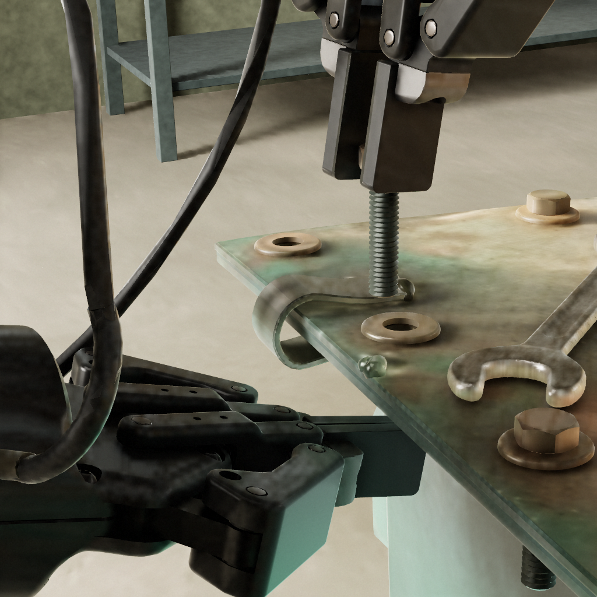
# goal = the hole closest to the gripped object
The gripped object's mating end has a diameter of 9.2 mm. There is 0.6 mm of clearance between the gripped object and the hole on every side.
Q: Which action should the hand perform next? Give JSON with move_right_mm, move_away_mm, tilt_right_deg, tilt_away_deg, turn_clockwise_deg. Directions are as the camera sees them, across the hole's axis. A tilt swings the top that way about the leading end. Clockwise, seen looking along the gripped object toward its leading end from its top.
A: {"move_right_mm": 5.4, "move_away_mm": -8.1, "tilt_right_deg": 0, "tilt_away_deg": 1, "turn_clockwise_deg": 0}
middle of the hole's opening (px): (400, 324)
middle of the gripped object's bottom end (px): (383, 293)
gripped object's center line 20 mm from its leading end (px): (383, 231)
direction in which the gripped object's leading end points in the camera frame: [0.01, 0.94, 0.35]
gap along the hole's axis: 7.0 mm
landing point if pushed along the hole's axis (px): (383, 315)
